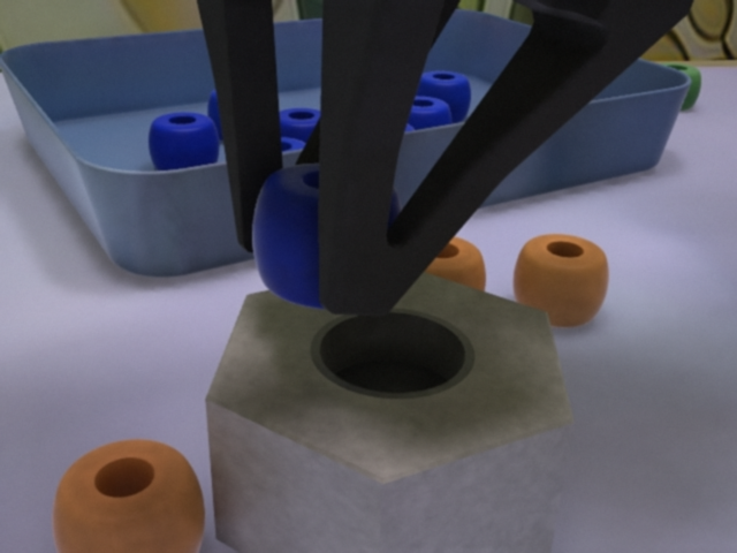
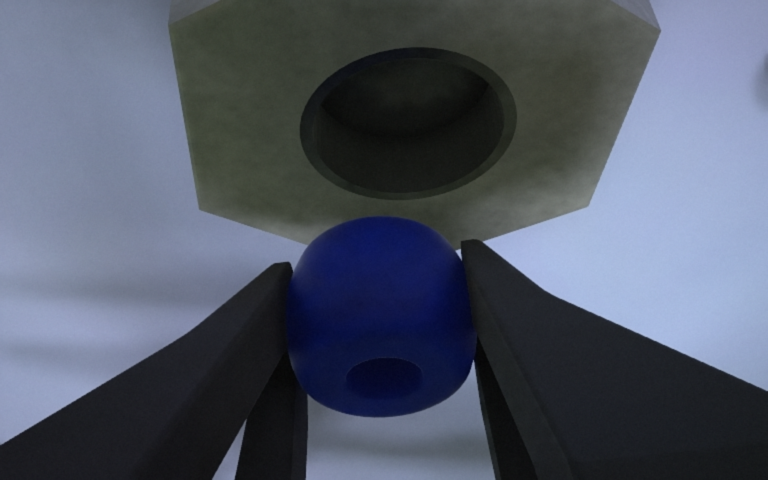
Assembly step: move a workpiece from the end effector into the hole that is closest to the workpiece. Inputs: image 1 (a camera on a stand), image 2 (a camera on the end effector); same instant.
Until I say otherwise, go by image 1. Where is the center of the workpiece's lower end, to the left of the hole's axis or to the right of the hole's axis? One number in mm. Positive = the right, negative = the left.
-14.1

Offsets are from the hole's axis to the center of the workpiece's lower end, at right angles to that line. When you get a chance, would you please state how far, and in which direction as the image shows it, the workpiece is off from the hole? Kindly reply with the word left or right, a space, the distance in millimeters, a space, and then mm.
left 14.1 mm

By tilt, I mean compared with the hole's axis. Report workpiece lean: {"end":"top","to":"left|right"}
{"end":"top","to":"right"}

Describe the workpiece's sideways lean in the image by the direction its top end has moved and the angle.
Right, 3°

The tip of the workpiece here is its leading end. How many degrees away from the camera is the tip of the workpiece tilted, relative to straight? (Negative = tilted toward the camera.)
-3°

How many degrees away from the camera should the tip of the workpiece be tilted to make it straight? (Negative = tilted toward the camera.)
3°

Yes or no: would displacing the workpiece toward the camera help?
No
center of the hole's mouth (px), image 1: (392, 349)
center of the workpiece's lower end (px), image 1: (324, 284)
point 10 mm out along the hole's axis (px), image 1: (394, 307)
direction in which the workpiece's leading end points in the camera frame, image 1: [-0.09, 0.90, 0.42]
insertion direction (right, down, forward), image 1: [-0.03, 0.88, 0.47]
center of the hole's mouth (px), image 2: (408, 131)
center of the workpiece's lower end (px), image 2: (377, 263)
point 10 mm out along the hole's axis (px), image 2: (414, 180)
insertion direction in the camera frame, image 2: [-0.07, -0.80, 0.59]
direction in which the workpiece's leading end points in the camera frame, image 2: [-0.05, -0.75, 0.65]
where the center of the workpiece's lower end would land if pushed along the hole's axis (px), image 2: (372, 186)
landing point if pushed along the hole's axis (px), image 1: (323, 351)
